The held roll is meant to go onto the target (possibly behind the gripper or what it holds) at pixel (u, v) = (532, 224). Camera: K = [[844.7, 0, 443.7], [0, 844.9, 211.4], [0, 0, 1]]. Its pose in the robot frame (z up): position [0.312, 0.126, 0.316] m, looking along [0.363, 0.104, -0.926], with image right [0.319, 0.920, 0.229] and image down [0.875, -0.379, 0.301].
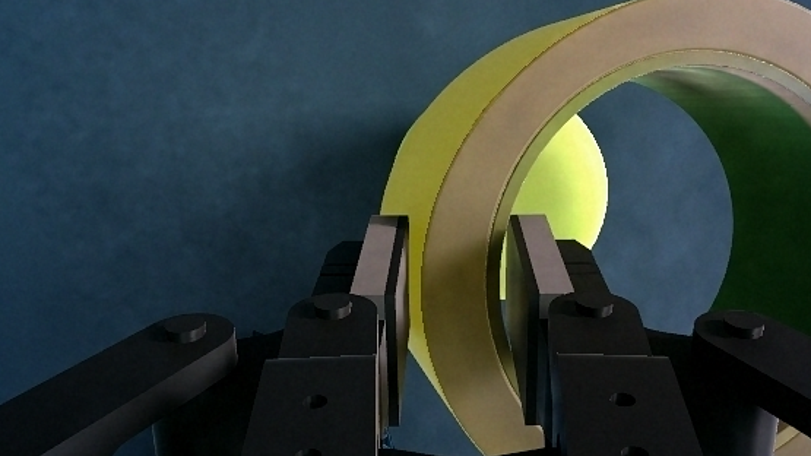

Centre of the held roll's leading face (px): [592, 233]
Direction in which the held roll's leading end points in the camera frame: [-0.22, -0.11, 0.97]
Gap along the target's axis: 2.31 cm
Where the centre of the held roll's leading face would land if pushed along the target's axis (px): [558, 204]
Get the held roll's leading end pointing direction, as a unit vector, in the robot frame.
[0.18, -0.06, -0.98]
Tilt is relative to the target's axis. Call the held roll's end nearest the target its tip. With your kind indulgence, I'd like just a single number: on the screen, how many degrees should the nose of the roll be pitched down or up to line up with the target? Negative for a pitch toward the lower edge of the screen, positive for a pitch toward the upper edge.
+11.0°
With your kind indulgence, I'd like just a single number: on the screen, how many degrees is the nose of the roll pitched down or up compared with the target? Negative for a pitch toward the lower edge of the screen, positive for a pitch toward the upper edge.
-11.0°
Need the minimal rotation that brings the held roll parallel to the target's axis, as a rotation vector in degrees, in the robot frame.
[4, 10, 0]
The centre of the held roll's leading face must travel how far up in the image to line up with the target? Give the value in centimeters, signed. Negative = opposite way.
-0.51
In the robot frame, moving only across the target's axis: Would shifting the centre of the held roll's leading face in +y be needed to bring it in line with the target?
No
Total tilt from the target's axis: 11.0 degrees
